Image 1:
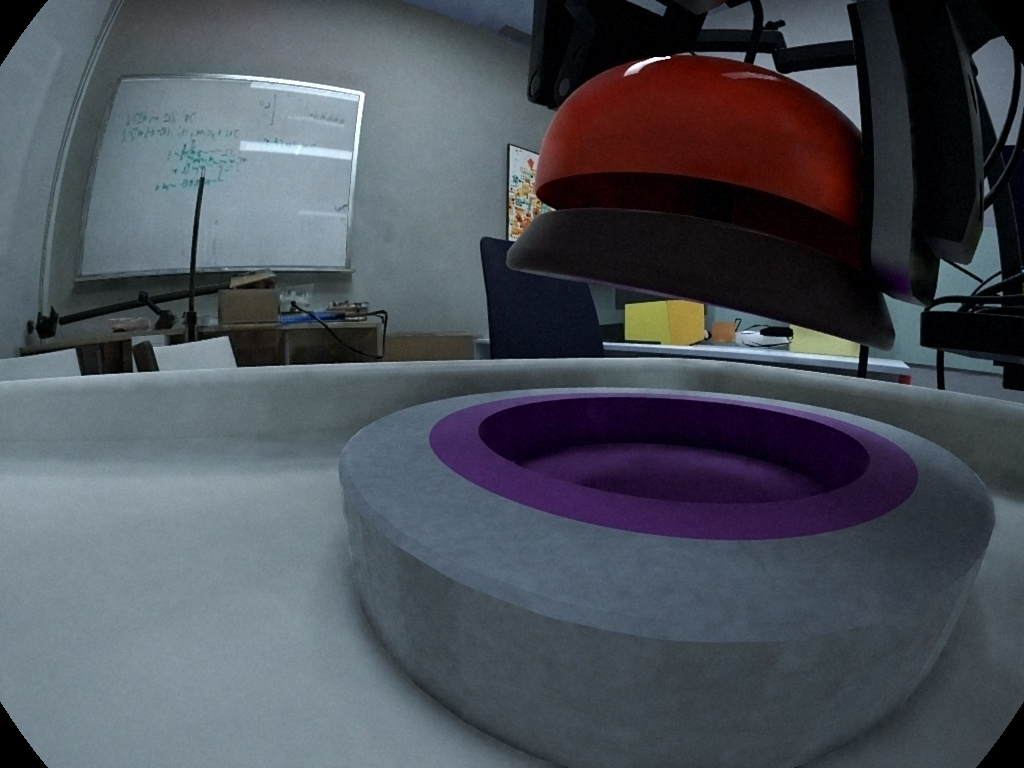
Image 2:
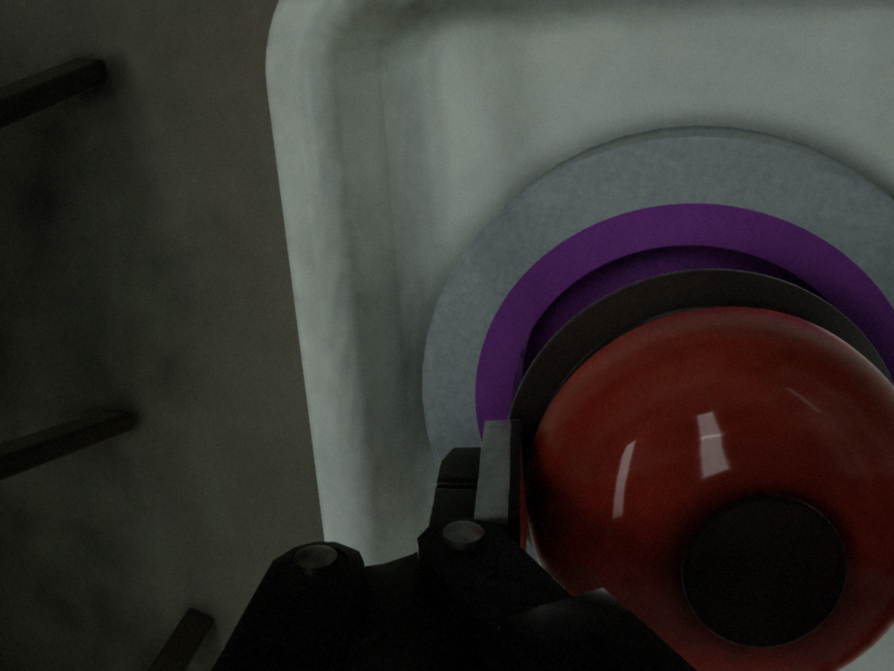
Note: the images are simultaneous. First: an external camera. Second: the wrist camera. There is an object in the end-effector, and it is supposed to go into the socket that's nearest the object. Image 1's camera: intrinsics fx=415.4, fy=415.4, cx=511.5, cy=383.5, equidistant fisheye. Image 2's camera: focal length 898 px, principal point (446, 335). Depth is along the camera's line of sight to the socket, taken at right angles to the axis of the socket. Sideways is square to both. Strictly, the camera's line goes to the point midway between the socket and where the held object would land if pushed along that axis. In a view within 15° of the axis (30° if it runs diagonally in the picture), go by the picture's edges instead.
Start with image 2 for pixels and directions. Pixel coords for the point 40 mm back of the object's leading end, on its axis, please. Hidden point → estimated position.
(751, 565)

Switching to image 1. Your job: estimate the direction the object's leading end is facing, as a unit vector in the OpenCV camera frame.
[-0.14, 0.95, 0.27]

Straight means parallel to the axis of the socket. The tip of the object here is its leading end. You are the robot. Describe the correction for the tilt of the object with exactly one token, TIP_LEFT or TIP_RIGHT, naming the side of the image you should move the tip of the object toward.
TIP_RIGHT

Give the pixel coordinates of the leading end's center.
(697, 305)

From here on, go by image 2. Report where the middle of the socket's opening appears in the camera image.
(684, 415)

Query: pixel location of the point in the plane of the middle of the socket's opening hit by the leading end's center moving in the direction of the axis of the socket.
(696, 405)

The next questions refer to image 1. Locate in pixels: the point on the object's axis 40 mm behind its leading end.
(720, 104)

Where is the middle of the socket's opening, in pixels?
(673, 427)

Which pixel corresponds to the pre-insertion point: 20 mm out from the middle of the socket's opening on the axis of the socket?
(678, 319)

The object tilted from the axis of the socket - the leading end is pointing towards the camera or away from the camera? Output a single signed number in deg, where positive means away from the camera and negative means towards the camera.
+5

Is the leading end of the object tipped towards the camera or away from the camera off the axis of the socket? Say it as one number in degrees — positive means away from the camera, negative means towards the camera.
+5

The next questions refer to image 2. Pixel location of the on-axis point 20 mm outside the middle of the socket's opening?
(682, 458)

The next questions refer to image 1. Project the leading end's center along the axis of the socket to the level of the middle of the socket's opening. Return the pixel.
(691, 428)

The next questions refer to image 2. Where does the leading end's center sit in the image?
(696, 454)

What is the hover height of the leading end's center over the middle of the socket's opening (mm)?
22.7 mm
